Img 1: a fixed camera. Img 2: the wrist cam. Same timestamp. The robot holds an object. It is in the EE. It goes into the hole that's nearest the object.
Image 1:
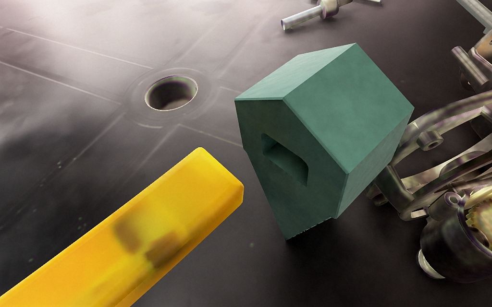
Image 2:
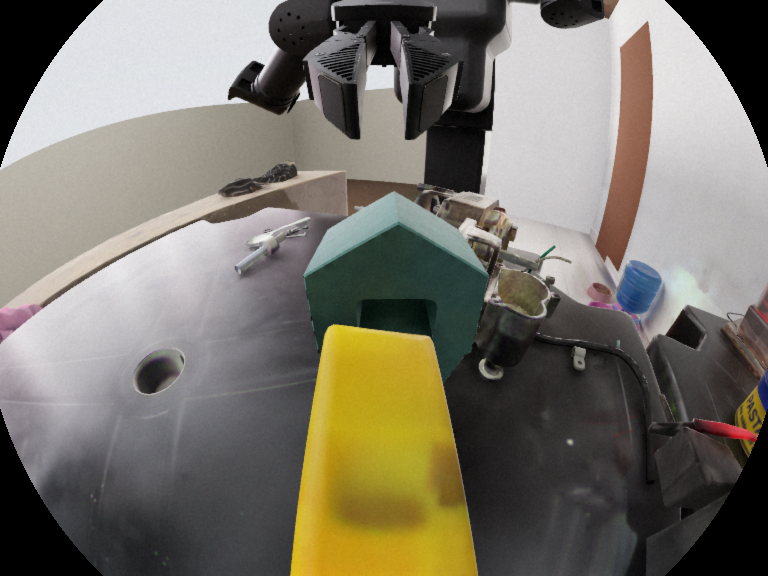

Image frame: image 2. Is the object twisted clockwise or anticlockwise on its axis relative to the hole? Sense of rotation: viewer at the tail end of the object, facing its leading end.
clockwise

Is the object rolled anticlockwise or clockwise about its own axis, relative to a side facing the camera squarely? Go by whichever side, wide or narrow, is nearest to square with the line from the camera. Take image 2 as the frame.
clockwise

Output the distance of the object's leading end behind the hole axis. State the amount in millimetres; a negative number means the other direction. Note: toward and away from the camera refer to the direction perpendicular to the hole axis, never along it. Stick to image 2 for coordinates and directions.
-10
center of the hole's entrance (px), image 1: (283, 158)
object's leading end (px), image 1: (224, 172)
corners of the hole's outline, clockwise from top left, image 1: (260, 129), (309, 163), (306, 187), (262, 154)
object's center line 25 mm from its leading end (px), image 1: (159, 222)
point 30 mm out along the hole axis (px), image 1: (221, 211)
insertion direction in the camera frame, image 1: [0.73, -0.58, 0.36]
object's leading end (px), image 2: (376, 349)
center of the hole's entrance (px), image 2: (396, 320)
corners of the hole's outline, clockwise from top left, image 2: (354, 299), (438, 298), (433, 338), (358, 339)
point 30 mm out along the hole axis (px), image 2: (400, 408)
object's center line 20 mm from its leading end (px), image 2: (374, 437)
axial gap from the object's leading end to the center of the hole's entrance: 23 mm
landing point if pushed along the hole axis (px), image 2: (379, 289)
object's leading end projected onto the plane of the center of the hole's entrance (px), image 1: (273, 133)

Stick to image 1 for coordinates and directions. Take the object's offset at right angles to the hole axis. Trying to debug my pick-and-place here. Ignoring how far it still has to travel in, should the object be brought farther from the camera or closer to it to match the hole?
Farther

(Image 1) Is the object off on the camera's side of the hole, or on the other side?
the camera's side
